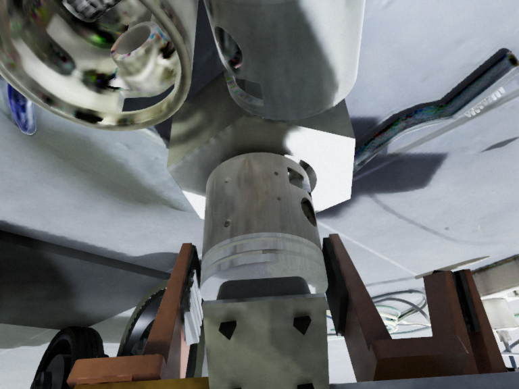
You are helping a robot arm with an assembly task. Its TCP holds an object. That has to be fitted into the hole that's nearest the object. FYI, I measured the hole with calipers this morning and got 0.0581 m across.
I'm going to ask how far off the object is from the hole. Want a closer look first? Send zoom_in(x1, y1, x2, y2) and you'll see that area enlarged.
zoom_in(160, 100, 420, 360)
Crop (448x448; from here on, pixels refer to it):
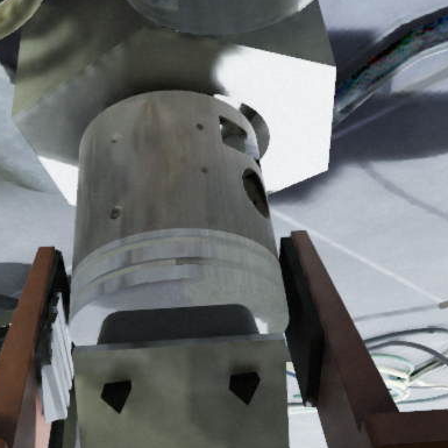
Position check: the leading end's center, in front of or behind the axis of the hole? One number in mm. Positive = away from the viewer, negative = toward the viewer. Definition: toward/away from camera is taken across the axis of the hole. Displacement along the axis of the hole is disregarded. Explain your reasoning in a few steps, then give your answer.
Leading end at (168, 153), hole at (183, 147)
Gap along the axis ≈ 5.9 mm
Pushed straight in, it lands at (167, 138)
Its miss has a component of 9.8 px toward the viewer
Scale that way ≈ 1.71 px/mm
Offset = 9.8 / 1.71 = 5.7 mm
Answer: -5.7
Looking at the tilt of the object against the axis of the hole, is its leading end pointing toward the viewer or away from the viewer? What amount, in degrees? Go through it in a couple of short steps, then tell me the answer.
If it were straight, the object would be seen about 56° from end-on
It's seen about 50° from end-on
Its back end leans 56 - 50 = 6° toward the viewer, so its leading end points away from the viewer
Answer: 6° away
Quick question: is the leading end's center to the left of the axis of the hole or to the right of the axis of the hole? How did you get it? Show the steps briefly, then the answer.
Leading end at (168, 153), hole at (183, 147)
Gap along the axis ≈ 5.9 mm
Pushed straight in, it lands at (167, 138)
Its miss has a component of 15.2 px to the left
Scale that way ≈ 3.0 px/mm
Offset = 15.2 / 3.0 = 5.1 mm
Answer: Left
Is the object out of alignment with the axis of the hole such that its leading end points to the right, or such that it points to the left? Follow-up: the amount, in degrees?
0°
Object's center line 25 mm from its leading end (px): (172, 218)
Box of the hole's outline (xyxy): [96, 91, 269, 191]
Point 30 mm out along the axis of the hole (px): (189, 227)
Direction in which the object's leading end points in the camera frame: [-0.05, -0.78, 0.63]
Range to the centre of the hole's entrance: 19.8 cm
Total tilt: 6°
